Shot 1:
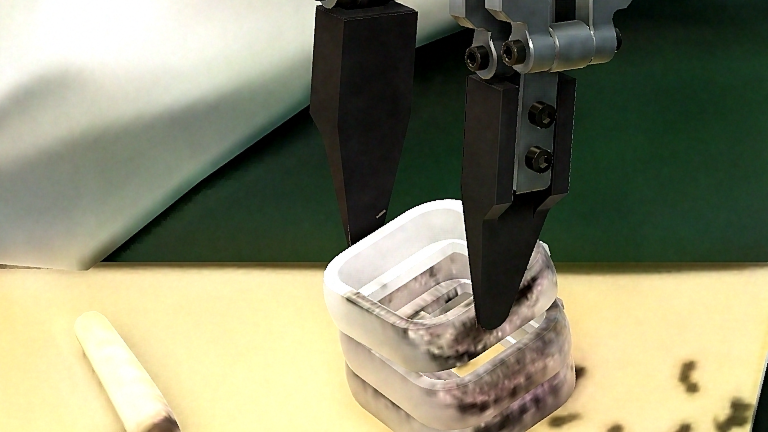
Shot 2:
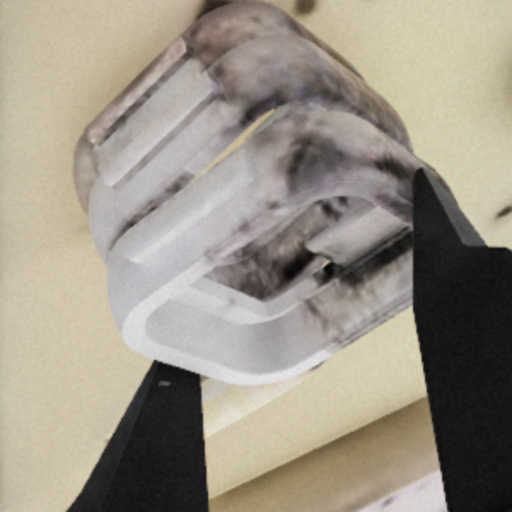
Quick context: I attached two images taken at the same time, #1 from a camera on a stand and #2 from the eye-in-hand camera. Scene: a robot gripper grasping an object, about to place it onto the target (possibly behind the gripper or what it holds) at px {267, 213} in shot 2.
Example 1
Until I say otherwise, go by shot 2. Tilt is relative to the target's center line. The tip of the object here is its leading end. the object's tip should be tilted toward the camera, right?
no
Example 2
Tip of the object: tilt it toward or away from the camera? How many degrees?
Away, 3.2°
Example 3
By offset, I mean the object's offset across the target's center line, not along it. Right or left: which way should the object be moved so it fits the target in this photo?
left
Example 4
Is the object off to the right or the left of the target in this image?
The right
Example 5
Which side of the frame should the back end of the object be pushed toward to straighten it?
Right
